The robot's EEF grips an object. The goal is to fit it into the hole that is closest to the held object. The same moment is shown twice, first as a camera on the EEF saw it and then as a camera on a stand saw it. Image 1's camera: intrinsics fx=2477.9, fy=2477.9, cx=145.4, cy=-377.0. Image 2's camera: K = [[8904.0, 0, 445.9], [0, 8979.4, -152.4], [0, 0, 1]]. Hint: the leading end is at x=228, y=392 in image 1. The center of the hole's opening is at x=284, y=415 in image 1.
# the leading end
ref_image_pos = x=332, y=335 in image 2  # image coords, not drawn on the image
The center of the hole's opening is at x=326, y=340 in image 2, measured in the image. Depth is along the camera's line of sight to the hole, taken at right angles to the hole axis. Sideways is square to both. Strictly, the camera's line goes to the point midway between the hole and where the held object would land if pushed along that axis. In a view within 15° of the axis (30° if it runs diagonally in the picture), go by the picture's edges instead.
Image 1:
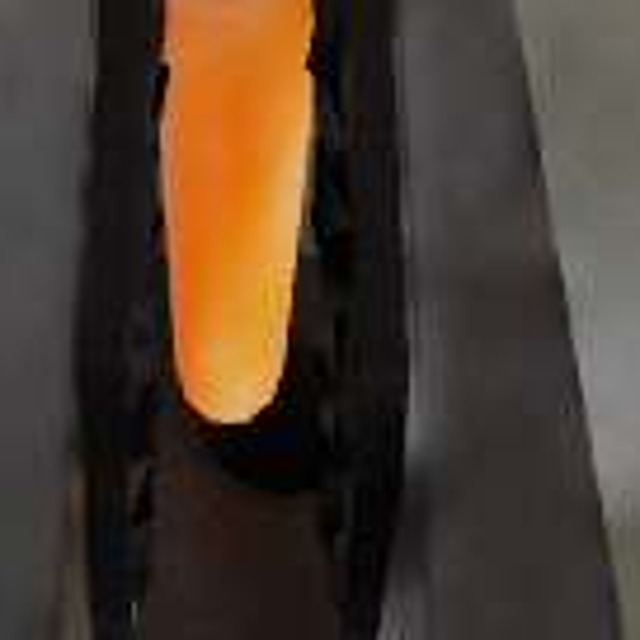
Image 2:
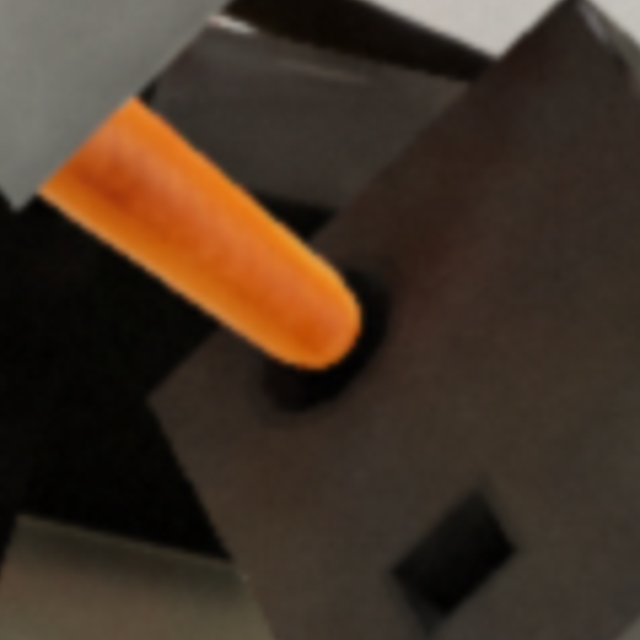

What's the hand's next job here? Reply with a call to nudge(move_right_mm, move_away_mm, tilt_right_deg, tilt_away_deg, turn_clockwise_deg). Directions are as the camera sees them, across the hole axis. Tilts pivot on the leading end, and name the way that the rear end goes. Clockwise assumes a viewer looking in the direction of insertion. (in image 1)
nudge(3.9, 0.8, 4, -2, 0)
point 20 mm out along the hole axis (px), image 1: x=317, y=221
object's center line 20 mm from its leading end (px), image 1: x=233, y=183
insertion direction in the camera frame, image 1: [-0.07, 0.80, 0.60]
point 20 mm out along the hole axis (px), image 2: x=140, y=184
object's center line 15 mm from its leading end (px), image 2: x=195, y=229
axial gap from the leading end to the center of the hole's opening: 2.5 mm
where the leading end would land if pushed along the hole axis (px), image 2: x=355, y=355
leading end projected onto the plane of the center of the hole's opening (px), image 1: x=225, y=415
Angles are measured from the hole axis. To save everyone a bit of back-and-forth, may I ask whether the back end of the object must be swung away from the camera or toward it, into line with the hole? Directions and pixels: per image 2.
Away
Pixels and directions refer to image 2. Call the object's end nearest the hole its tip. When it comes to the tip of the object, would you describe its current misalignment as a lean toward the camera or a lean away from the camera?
Away
